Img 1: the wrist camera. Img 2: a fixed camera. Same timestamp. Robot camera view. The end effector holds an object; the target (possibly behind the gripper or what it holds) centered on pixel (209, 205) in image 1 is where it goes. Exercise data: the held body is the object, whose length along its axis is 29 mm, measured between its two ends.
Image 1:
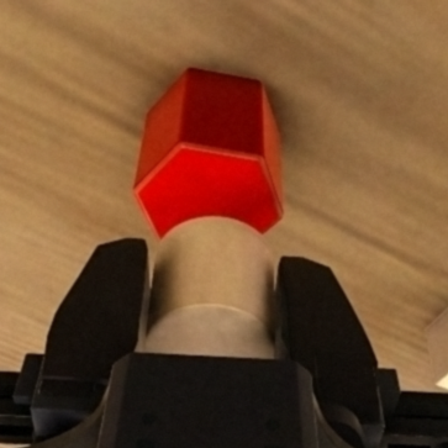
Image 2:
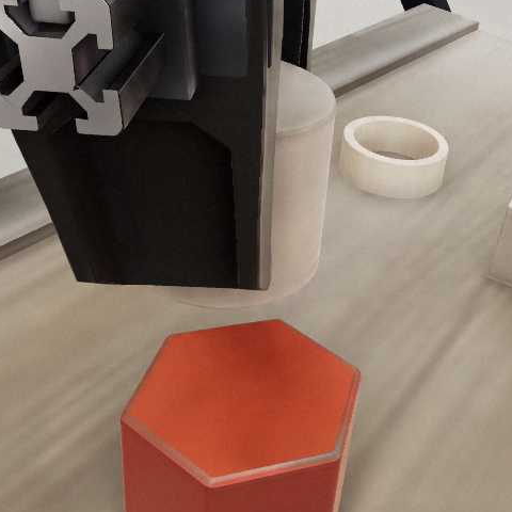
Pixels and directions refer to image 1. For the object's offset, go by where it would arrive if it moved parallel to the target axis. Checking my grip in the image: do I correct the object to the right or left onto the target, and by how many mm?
Left, 2 mm
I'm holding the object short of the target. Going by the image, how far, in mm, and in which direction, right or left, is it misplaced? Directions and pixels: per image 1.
2 mm, right
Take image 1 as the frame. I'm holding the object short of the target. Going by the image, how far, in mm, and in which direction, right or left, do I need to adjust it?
2 mm, left
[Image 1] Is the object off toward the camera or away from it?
toward
